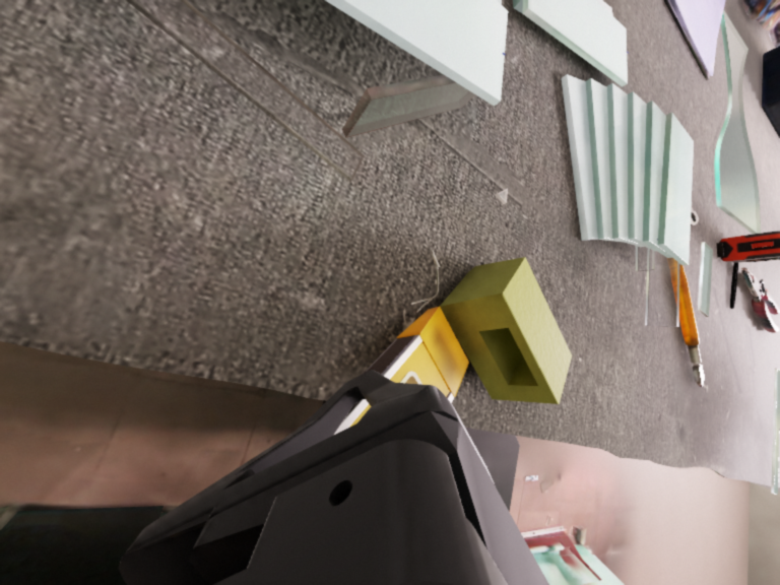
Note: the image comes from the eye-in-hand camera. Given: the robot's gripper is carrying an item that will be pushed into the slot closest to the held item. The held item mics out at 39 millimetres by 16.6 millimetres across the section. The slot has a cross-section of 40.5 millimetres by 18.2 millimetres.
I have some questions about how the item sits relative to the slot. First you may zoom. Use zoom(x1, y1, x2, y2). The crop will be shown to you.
zoom(330, 220, 580, 470)
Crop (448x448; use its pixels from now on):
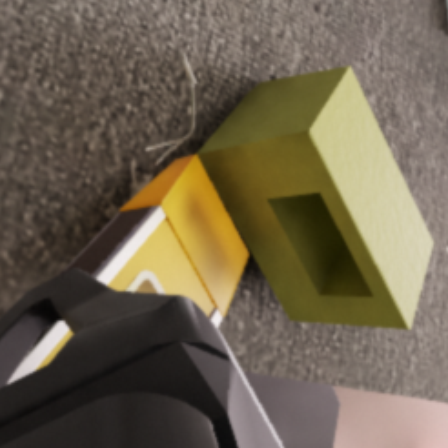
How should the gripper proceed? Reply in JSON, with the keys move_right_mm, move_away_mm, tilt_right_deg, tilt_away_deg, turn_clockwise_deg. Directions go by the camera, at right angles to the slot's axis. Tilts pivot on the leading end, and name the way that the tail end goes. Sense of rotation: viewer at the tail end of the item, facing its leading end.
{"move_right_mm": 34.1, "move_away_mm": 0.7, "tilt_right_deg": 0, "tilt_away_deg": 4, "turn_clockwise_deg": 0}
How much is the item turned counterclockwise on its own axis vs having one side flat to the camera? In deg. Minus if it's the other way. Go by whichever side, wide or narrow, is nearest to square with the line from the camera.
-33.7
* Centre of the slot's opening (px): [319, 247]
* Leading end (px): [213, 206]
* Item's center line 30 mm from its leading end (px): [170, 263]
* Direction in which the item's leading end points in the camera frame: [0.56, -0.45, 0.69]
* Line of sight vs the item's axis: 44.1°
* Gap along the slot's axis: 9 mm
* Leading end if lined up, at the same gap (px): [310, 266]
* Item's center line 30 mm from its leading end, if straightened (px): [168, 268]
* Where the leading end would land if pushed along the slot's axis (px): [225, 189]
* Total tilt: 4.4°
